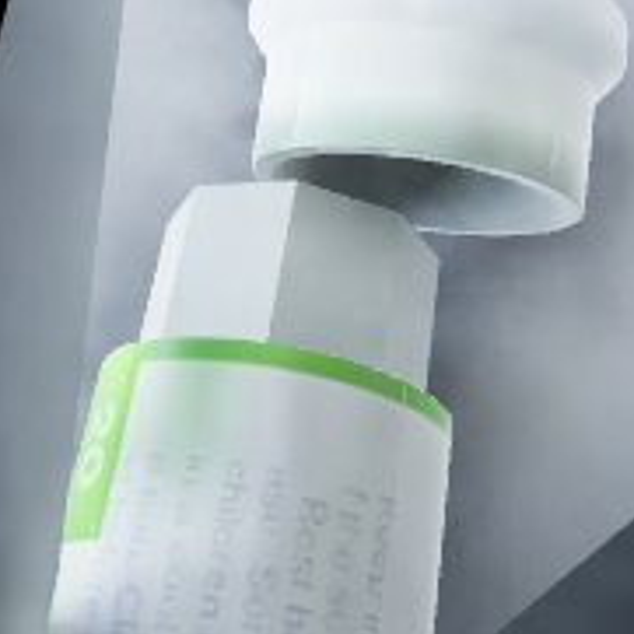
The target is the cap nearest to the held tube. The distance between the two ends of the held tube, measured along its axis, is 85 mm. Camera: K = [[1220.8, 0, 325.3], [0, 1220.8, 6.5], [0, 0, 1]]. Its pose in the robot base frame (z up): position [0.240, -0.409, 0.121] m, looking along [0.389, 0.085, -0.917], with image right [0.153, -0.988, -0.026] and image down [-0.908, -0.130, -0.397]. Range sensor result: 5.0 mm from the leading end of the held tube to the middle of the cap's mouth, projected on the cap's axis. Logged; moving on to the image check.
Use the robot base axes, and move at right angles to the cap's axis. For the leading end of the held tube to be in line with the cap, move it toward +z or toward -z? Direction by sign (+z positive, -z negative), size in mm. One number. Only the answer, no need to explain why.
1.9

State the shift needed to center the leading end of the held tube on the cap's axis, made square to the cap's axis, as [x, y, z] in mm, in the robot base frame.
[-0.1, -9.2, 1.9]

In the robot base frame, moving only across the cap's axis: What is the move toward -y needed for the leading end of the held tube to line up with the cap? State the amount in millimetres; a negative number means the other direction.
9.2

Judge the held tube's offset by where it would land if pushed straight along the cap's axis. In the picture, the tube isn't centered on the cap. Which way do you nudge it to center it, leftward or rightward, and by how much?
Rightward, 9.1 mm

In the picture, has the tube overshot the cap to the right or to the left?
It has overshot to the left.

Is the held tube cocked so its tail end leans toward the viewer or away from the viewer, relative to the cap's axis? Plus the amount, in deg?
13 degrees toward

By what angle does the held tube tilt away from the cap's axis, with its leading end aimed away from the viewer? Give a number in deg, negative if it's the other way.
13

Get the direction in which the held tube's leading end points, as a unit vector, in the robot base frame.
[0.98, 0.01, -0.19]
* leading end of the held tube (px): (302, 240)
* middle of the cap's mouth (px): (415, 195)
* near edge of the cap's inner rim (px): (426, 159)
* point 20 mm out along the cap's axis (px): (383, 437)
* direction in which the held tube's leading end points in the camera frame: [0.15, -0.82, 0.55]
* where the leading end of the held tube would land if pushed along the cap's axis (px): (311, 185)
